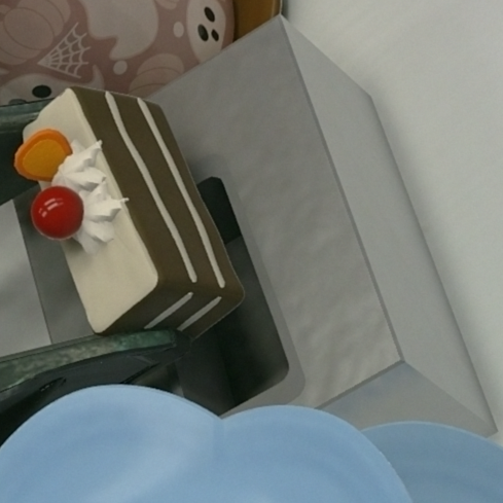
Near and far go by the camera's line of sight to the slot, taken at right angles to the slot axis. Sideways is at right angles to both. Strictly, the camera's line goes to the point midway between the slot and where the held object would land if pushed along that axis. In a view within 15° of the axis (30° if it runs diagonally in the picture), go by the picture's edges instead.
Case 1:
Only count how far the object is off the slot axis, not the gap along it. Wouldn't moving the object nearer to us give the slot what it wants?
Yes

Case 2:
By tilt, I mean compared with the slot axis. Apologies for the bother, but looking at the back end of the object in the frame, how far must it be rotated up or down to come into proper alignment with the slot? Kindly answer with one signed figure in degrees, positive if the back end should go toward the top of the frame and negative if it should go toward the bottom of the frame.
+17°

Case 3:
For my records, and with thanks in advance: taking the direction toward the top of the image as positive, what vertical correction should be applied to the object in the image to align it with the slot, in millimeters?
-10.4 mm

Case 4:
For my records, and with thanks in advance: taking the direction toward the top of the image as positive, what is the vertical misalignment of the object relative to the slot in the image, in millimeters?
+10.4 mm

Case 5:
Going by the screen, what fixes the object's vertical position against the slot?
Bring it lower
